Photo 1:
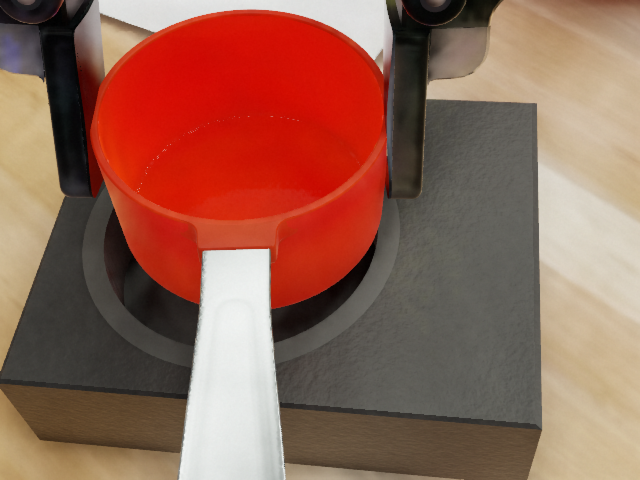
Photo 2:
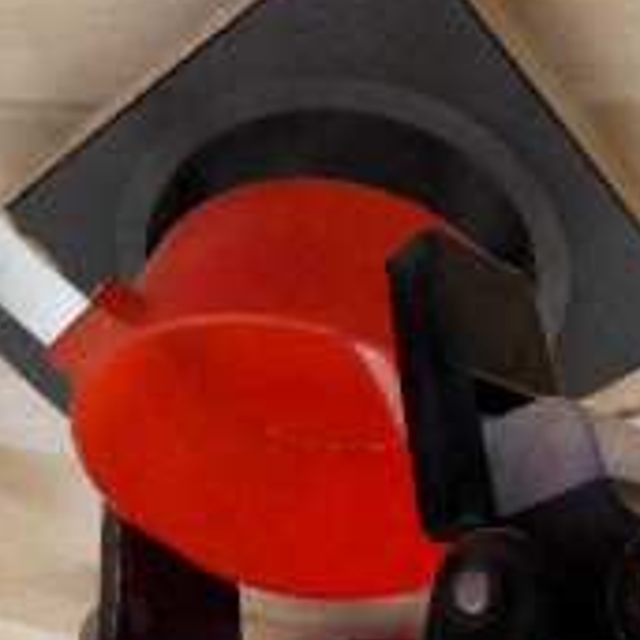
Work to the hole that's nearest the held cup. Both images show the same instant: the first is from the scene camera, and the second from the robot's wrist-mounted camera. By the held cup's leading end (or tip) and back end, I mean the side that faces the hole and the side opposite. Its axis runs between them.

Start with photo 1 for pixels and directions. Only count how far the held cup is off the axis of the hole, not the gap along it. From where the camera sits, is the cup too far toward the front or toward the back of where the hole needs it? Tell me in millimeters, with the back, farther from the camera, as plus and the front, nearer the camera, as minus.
+1.5 mm
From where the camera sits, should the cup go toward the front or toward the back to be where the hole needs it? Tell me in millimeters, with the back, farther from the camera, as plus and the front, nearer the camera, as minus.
-1.5 mm
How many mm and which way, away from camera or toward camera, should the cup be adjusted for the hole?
1.5 mm toward the camera.
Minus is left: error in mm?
4.1 mm
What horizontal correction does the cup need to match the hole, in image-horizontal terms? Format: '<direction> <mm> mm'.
left 4.1 mm
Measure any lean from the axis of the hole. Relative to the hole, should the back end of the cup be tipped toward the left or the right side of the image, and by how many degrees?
Toward the left side, 3 degrees
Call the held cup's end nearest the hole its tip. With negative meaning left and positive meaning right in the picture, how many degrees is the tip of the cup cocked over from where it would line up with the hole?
-3°
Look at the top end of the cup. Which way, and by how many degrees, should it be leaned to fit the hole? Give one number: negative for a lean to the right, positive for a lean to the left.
+3°
